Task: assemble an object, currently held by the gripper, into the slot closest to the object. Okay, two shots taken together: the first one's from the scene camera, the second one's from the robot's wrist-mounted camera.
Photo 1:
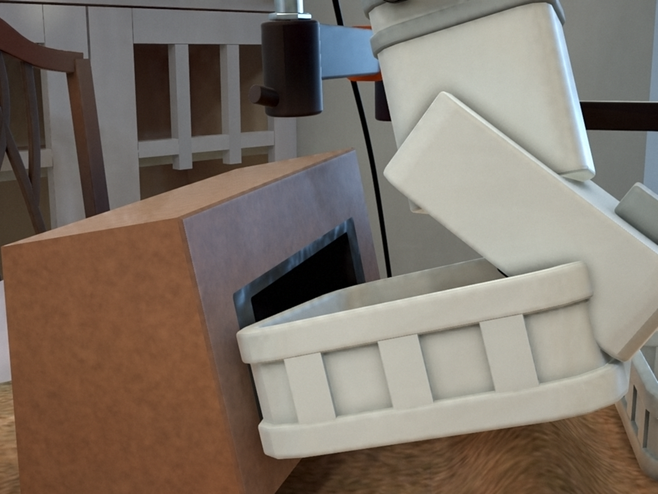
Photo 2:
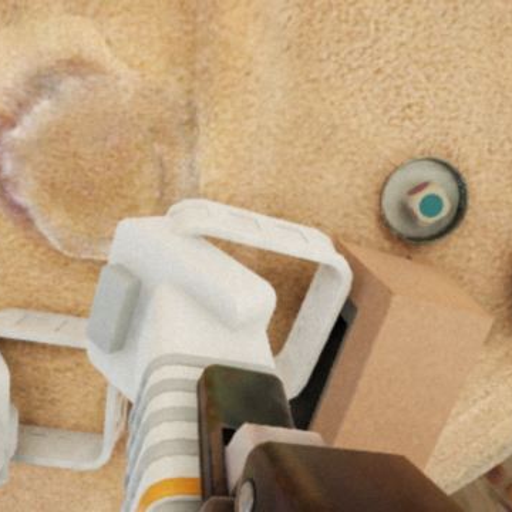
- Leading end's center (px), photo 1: (297, 363)
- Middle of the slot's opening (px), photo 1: (316, 311)
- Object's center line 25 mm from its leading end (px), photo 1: (394, 345)
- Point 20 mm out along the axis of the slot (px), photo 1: (385, 302)
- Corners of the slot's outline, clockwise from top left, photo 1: (250, 297), (346, 231), (364, 320), (276, 416)
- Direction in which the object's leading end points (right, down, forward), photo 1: [-0.91, 0.21, 0.35]
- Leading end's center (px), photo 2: (318, 322)
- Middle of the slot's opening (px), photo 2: (308, 386)
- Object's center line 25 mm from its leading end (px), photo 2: (267, 312)
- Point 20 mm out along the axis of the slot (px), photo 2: (267, 379)
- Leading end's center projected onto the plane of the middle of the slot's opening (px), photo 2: (326, 324)
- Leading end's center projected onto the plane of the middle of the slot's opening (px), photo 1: (282, 365)

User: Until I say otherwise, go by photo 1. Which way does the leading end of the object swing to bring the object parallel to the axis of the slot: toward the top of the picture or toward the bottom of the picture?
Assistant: Up

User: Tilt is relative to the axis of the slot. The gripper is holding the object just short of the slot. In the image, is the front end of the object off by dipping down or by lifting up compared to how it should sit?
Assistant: down

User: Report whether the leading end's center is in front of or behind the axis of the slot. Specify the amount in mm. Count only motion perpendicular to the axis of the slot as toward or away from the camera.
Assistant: 27.3 mm in front

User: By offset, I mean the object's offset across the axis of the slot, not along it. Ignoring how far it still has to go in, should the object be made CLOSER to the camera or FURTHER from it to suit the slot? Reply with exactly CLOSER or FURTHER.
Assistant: FURTHER

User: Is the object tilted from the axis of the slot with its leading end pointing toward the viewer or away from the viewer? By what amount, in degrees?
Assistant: 1.3 deg away

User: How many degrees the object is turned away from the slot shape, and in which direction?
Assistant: 7.2° clockwise

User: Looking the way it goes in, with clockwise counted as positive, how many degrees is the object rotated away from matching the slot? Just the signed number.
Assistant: +7.2

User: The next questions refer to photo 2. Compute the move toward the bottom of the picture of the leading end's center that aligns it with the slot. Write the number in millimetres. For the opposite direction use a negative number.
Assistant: 29.0

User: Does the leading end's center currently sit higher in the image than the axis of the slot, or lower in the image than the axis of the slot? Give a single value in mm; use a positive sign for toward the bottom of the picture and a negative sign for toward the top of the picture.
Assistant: -29.0
